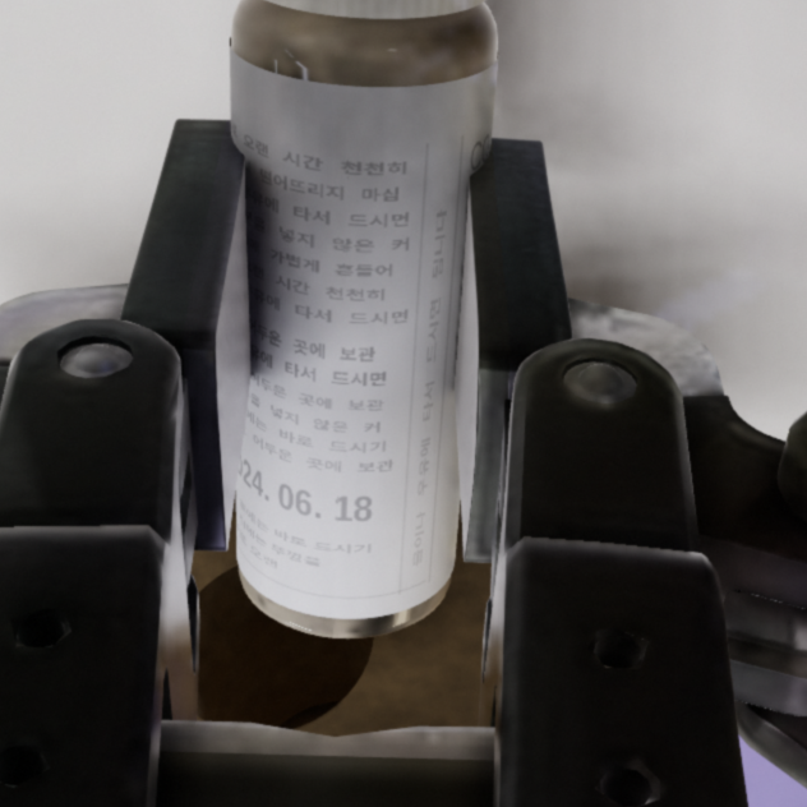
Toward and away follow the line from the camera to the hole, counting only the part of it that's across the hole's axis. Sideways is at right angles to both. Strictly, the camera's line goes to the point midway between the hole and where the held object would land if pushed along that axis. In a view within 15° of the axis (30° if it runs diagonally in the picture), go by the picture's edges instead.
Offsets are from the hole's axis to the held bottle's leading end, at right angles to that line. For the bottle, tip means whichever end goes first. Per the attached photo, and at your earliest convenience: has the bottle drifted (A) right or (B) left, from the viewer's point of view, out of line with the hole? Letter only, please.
A
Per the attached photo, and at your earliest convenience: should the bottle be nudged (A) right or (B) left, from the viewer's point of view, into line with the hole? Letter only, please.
B
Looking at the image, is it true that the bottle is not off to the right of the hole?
No
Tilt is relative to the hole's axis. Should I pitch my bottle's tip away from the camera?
Yes.
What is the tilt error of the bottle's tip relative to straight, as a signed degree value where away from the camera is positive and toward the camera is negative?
-15°
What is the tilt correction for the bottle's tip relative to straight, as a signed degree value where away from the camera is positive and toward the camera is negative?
+15°
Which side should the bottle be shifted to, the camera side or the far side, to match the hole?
The far side, 7.6 mm.
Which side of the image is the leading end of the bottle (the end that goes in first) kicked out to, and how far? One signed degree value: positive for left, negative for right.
18°
